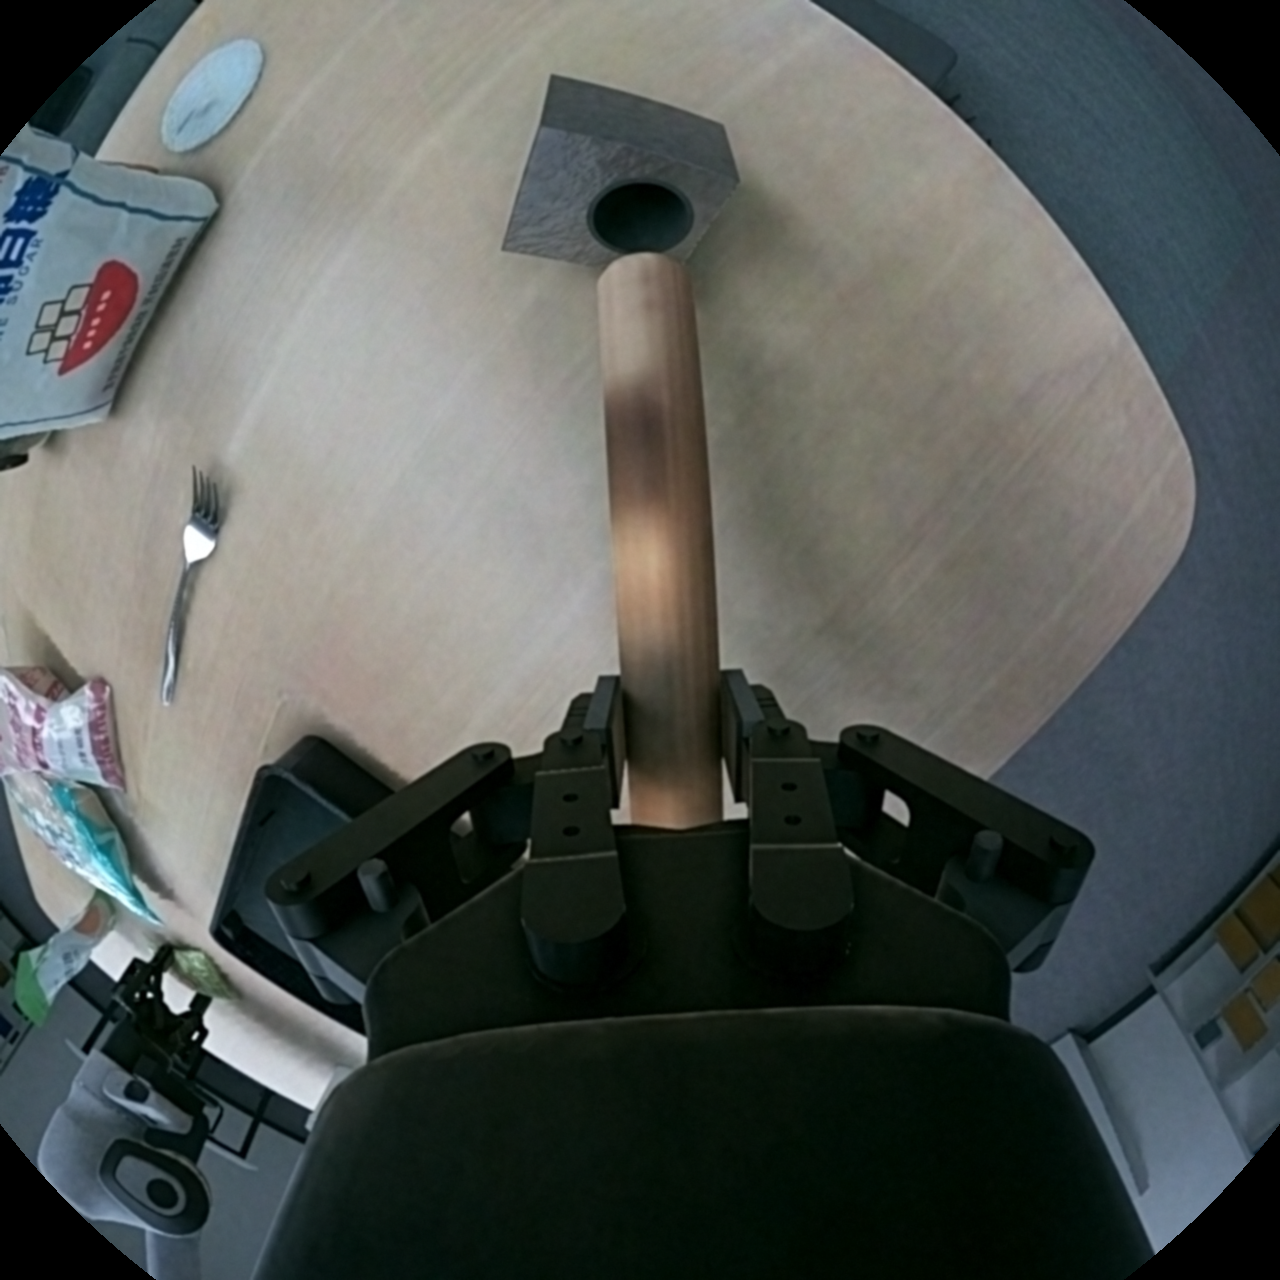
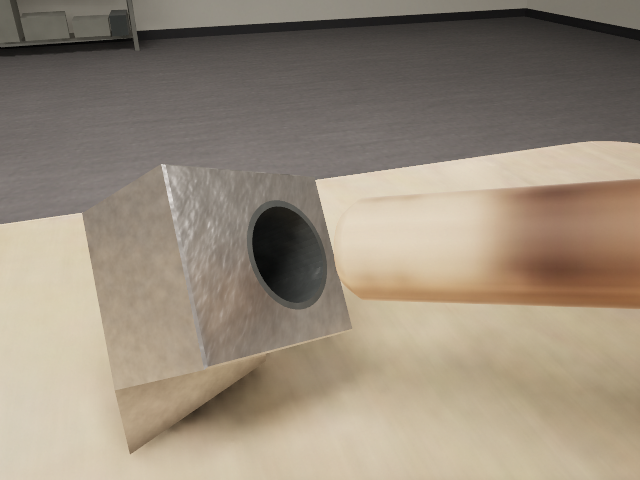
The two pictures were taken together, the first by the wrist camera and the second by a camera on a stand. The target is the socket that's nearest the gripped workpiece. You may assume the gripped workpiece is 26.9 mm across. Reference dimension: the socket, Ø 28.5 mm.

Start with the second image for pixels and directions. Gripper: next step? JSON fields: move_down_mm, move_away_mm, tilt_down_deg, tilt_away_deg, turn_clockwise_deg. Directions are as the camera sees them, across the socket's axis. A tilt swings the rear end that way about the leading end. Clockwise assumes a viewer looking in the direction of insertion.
{"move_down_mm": -4.8, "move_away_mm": -1.5, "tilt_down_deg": -16, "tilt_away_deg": -6, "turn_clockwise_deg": 0}
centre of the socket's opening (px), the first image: (640, 218)
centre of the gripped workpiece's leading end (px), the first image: (644, 272)
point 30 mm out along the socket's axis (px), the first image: (643, 281)
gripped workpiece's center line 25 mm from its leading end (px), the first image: (649, 347)
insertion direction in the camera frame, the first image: [-0.03, -0.99, 0.16]
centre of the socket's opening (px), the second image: (289, 253)
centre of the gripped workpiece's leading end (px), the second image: (353, 249)
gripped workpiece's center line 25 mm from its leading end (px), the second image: (444, 247)
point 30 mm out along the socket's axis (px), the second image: (373, 222)
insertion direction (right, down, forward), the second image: [-0.74, 0.28, 0.61]
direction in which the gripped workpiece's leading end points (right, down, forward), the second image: [-0.86, 0.02, 0.51]
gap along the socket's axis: 20.6 mm
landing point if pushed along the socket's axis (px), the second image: (298, 268)
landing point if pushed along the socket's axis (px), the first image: (641, 230)

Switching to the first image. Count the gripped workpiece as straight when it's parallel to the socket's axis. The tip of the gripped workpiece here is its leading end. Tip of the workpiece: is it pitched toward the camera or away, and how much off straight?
Toward, 17°

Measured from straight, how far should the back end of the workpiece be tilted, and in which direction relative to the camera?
17°, toward the camera
